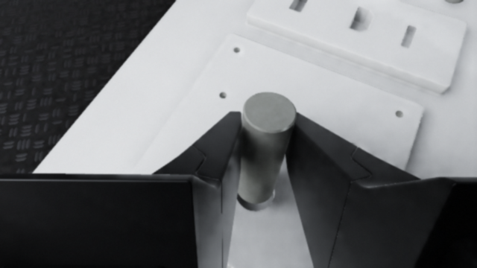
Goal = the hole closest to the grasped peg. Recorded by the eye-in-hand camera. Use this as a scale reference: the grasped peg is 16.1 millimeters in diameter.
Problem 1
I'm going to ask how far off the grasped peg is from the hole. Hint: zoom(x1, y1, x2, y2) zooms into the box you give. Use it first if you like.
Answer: zoom(160, 70, 340, 250)
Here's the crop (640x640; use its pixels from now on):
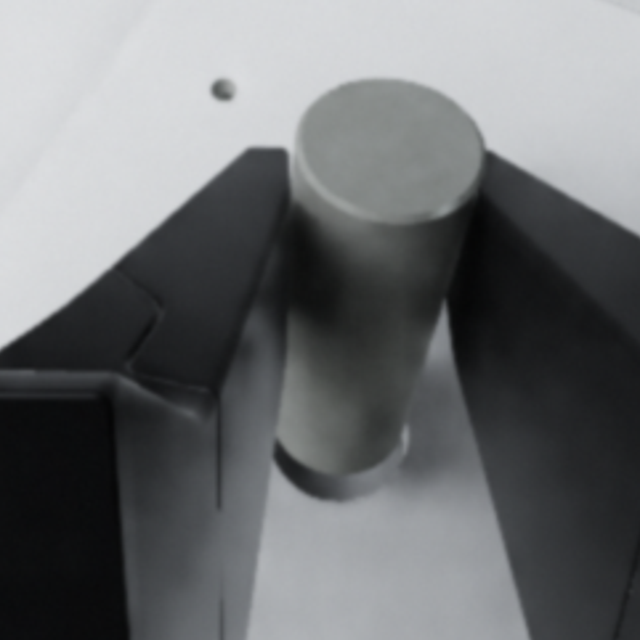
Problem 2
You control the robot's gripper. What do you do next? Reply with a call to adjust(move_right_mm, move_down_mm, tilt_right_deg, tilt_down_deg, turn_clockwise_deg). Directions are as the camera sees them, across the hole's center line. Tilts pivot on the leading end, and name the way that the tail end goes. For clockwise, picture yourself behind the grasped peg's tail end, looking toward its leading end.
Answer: adjust(0.2, 0.5, -5, 11, 0)
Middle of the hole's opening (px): (338, 431)
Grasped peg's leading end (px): (337, 413)
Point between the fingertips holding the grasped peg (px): (351, 198)
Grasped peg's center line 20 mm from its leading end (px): (354, 327)
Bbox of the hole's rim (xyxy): [269, 365, 407, 500]
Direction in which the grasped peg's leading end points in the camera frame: [-0.05, 0.60, 0.80]
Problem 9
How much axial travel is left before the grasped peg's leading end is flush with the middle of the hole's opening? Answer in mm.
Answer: Unclear from nearly end-on: probably 0 to 14 mm. A side view would settle it.
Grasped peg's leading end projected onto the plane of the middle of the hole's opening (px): (336, 427)
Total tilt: 12°
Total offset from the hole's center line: 0.6 mm
